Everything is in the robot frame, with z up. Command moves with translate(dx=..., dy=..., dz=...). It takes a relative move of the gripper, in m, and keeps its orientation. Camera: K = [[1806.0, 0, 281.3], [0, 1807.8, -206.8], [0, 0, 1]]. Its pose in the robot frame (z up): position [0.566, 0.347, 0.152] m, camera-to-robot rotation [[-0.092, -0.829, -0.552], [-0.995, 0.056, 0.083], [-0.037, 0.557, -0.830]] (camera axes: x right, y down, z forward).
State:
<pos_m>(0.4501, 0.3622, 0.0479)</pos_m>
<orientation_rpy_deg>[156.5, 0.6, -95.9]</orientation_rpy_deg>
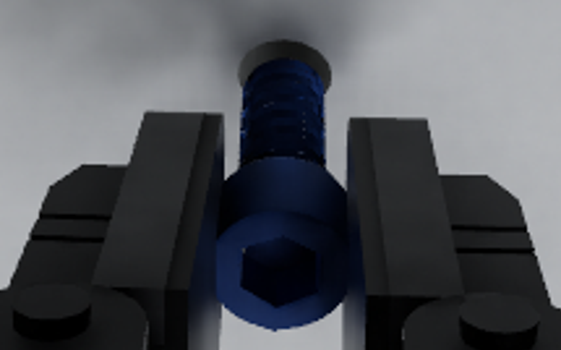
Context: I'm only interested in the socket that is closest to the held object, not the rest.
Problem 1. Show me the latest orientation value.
[156.5, 0.6, -95.9]

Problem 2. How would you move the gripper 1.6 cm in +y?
translate(dx=0.0000, dy=0.0160, dz=0.0000)
